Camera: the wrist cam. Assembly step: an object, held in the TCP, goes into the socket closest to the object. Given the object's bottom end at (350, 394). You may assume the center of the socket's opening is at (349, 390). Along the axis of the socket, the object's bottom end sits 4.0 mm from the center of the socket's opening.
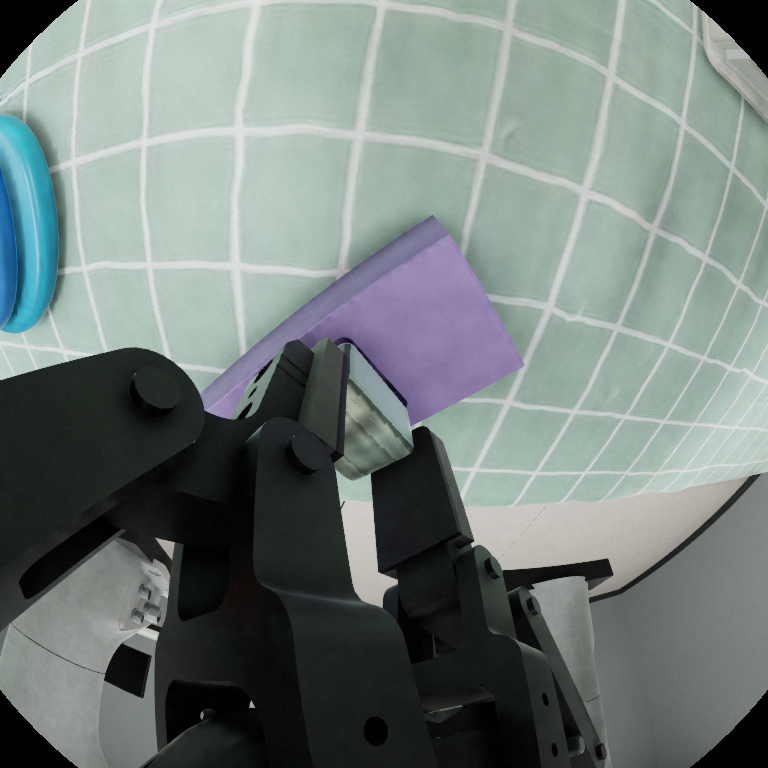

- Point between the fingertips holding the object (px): (360, 427)
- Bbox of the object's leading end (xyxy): [287, 336, 408, 440]
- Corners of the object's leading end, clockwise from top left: (287, 377), (348, 336), (408, 409), (351, 440)
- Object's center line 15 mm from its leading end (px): (349, 428)
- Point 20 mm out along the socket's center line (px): (344, 438)
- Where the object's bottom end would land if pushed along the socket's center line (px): (351, 385)
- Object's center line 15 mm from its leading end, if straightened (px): (346, 430)
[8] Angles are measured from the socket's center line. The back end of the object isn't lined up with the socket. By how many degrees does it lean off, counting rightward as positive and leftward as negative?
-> +3°
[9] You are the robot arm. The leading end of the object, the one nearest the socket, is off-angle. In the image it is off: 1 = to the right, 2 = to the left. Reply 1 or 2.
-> 2
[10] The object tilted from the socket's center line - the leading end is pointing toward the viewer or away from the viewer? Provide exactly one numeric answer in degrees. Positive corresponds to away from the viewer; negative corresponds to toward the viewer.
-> 3
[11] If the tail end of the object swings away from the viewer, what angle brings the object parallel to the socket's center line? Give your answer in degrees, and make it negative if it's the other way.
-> 3
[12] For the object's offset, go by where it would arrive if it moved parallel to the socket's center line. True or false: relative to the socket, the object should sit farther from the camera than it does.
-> True
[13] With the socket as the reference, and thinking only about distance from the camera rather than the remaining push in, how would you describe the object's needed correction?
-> Further from the camera
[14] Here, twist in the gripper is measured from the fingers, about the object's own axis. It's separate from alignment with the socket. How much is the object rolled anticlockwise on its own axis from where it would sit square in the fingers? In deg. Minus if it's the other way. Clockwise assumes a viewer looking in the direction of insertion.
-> -8
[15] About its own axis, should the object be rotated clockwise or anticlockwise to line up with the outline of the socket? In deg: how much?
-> Anticlockwise, 2°
